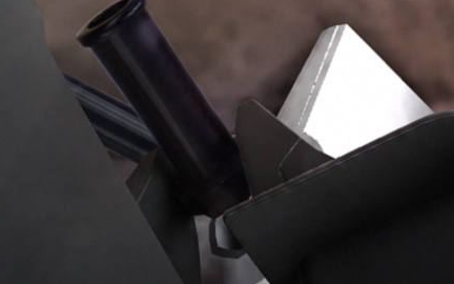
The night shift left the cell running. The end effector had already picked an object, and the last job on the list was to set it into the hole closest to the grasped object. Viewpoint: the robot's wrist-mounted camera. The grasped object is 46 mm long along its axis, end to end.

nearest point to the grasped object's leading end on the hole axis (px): (218, 185)
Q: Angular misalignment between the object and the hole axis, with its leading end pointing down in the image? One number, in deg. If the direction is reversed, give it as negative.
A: 14
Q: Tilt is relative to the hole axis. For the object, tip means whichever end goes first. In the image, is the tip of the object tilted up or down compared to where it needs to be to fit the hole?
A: down
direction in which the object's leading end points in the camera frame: [0.54, 0.78, 0.31]
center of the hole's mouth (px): (248, 209)
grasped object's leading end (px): (229, 189)
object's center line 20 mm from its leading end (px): (179, 117)
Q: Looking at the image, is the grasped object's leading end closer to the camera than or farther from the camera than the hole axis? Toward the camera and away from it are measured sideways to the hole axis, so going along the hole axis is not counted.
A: closer
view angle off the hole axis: 58°
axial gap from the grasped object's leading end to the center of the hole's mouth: 10 mm
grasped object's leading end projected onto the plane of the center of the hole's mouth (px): (260, 213)
